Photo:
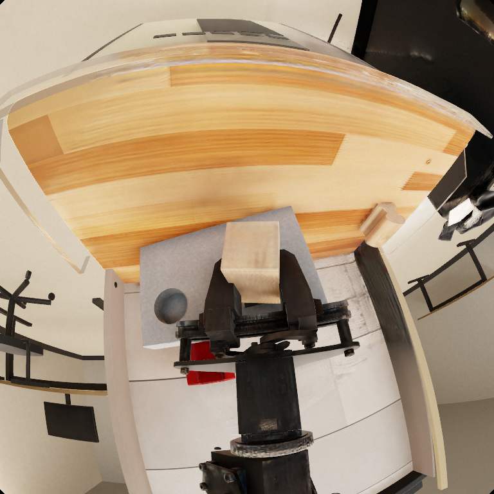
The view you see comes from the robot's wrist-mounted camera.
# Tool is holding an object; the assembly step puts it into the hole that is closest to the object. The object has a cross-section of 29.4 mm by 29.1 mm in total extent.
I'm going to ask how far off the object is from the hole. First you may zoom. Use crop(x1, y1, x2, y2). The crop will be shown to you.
crop(190, 220, 310, 340)
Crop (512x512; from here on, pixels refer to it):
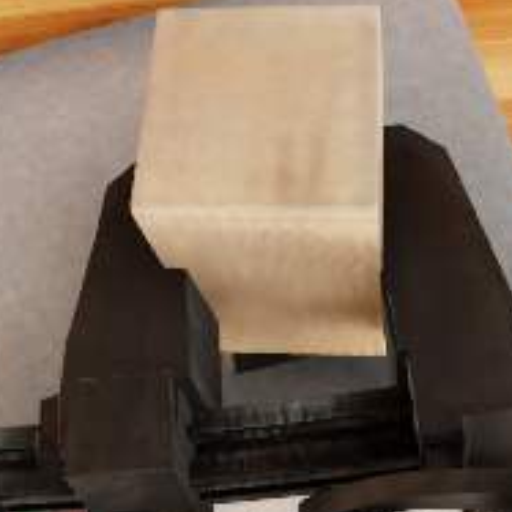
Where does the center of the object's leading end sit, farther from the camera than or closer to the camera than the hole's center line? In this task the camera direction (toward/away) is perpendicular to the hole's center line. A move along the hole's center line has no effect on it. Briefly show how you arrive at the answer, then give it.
Leading end at (304, 274), hole at (293, 274)
Gap along the axis ≈ 3.1 mm
Pushed straight in, it lands at (306, 280)
Its miss has a component of 9.4 px closer to the camera
Scale that way ≈ 5.26 px/mm
Offset = 9.4 / 5.26 = 1.8 mm
Final answer: closer
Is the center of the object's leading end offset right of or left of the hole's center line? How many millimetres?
1.8 mm right
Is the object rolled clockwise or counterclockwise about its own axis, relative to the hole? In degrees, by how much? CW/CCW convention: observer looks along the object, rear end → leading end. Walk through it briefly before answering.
Across its leading end, its midline runs from (222, 273) to (387, 275)
Matched to the hole, that would run from (223, 294) to (384, 253)
So it's rolled about 16° clockwise
Final answer: 16° clockwise
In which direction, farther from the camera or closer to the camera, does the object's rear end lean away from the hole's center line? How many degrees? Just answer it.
0°
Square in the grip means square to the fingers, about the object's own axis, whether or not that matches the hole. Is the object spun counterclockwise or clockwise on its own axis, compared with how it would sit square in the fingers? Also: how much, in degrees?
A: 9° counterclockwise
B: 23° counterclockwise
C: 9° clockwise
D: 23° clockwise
C
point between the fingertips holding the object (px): (282, 186)
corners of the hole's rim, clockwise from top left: (194, 219), (354, 177), (399, 332), (228, 376)
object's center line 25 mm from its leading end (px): (290, 218)
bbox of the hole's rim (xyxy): [194, 177, 399, 376]
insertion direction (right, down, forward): [0.16, 0.47, 0.87]
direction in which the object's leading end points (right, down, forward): [0.14, 0.48, 0.86]
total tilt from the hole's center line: 1°
